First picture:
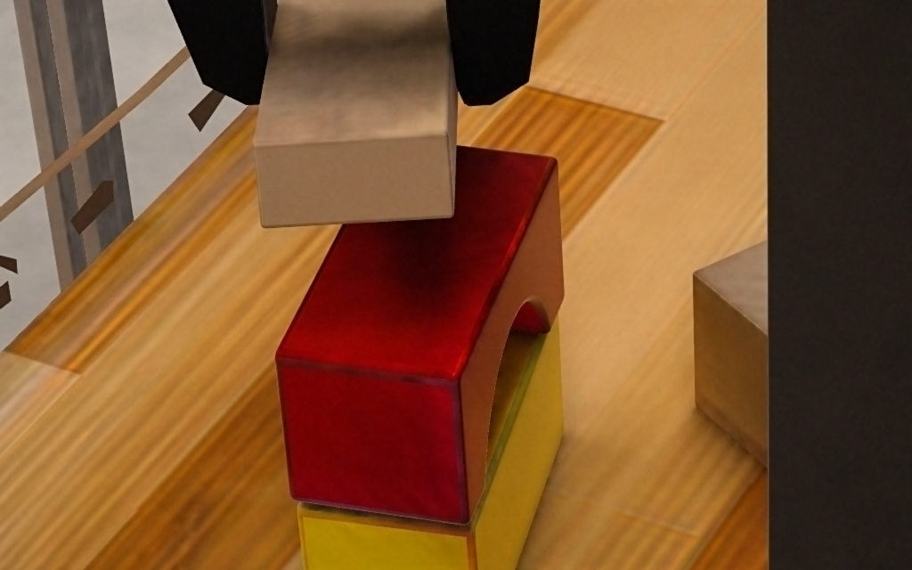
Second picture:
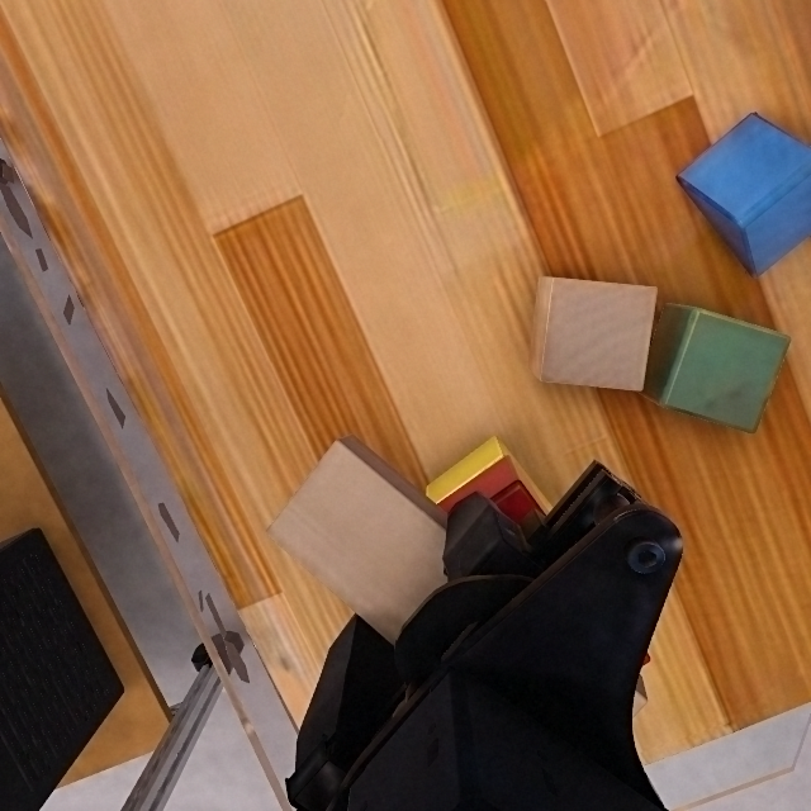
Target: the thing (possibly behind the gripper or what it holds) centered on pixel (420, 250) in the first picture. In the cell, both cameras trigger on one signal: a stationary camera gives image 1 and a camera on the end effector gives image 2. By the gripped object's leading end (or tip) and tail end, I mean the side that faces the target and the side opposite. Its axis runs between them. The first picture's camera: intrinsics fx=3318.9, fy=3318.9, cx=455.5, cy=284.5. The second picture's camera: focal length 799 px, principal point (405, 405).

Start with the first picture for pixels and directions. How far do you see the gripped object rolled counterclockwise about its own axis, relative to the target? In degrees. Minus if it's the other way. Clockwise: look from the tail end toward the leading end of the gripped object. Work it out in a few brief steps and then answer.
Across its leading end, its midline runs from (279, 118) to (458, 107)
Matched to the target, that would run from (284, 108) to (454, 117)
So it's rolled about 16° counterclockwise
So: 16

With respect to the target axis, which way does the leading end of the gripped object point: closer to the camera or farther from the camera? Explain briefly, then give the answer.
If it were straight, the gripped object would be seen about 56° from end-on
It's seen about 68° from end-on
Its tail end leans 68 - 56 = 12° farther from the camera, so its leading end points closer to the camera
So: Closer

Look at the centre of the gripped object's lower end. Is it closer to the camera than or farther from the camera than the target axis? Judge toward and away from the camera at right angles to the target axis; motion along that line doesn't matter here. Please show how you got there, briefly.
The first picture: leading end at (368, 113), target at (420, 250)
The second picture: leading end at (455, 595), target at (540, 604)
Let g be the gap along the axis, d the offset away from the first picture's camera, and s the offset to the right in the first picture
s ≈ -6.4 mm
In the first picture it looks 22.7 mm out along the axis: 0.81 g + 0.59 d = 22.7
In the second picture it looks -7.9 mm out along the axis: 0.42 g - 0.72 d - 0.55 s = -7.9
Solving: g = 11.6 mm, d = 22.6 mm
So: Farther

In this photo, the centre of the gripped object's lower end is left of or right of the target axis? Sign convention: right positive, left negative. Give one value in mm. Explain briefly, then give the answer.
Leading end at (368, 113), target at (420, 250)
Gap along the axis ≈ 11.7 mm
Pushed straight on, it lands at (373, 172)
Its miss has a component of 39.7 px left
Scale that way ≈ 6.22 px/mm
Offset = 39.7 / 6.22 = 6.4 mm
So: -6.4
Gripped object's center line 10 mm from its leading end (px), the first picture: (363, 55)
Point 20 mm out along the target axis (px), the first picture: (412, 146)
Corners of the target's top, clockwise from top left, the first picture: (386, 132), (560, 153), (458, 379), (269, 354)
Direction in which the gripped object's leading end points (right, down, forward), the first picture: [0.07, 0.91, 0.42]
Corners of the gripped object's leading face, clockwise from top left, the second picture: (351, 432), (643, 676), (563, 763), (283, 520)
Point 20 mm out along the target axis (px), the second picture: (552, 640)
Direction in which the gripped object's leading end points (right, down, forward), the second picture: [0.20, -0.05, 0.98]
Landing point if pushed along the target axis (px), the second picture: (454, 576)

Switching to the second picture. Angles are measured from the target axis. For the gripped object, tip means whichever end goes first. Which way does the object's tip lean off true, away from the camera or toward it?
Away

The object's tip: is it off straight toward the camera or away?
Away, by 9°.
